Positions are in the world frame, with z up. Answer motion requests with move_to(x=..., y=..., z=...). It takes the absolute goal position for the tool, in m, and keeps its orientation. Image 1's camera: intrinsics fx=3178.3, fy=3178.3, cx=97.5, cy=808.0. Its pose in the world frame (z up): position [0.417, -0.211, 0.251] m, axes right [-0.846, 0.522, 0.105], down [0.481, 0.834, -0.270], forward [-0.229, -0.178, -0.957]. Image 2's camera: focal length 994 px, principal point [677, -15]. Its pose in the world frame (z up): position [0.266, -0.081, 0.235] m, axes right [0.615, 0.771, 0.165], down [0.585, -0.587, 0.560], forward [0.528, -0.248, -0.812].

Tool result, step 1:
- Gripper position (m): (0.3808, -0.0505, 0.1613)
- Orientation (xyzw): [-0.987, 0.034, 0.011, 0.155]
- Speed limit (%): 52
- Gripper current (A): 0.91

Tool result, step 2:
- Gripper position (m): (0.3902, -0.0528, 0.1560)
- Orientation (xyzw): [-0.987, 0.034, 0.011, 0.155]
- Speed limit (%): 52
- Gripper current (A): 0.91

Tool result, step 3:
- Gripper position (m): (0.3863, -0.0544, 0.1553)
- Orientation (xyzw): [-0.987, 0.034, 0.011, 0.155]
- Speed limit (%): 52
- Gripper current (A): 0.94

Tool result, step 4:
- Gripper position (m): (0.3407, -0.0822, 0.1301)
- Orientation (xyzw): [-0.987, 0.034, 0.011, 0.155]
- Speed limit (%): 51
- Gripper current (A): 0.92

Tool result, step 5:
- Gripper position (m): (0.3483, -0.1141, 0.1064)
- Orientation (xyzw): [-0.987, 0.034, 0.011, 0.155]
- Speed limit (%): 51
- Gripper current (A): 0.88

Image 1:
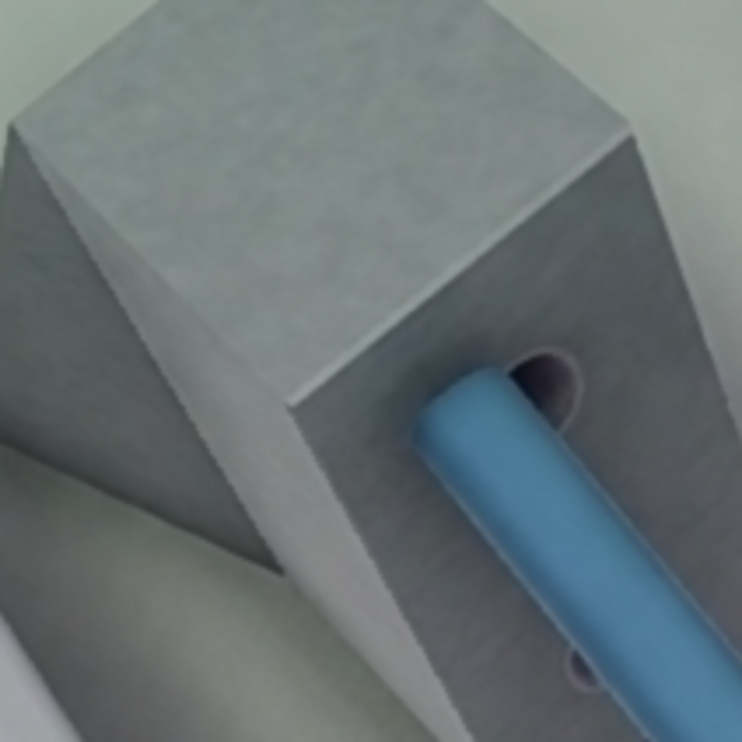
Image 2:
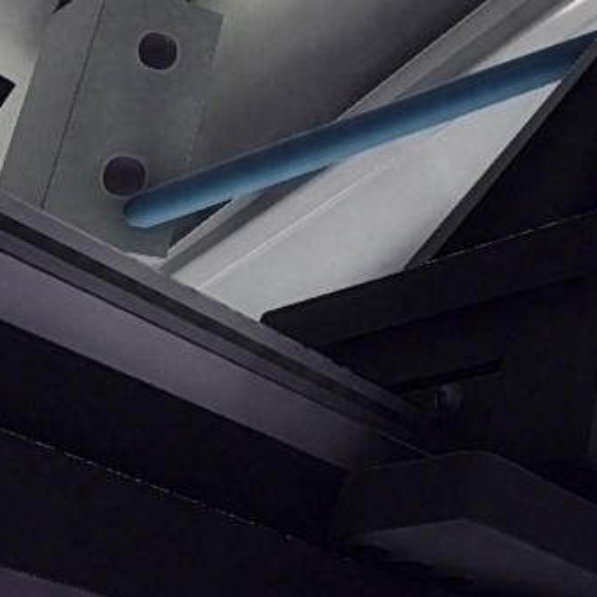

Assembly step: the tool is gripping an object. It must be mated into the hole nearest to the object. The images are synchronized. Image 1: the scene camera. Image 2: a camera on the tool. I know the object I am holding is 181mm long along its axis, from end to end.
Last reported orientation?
[-0.987, 0.034, 0.011, 0.155]

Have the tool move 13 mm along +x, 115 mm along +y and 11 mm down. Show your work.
Now at (0.3483, -0.1141, 0.1064)
Move by (0.0130, 0.1150, -0.0110)
x: 0.3483 + 0.0130 = 0.3613
y: -0.1141 + 0.1150 = 0.0009
z: 0.1064 - 0.0110 = 0.0954
So: move_to(x=0.3613, y=0.0009, z=0.0954)

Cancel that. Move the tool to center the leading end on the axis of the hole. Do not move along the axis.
move_to(x=0.3422, y=-0.1115, z=0.1010)

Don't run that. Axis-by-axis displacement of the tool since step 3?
(-0.0380, -0.0597, -0.0489)
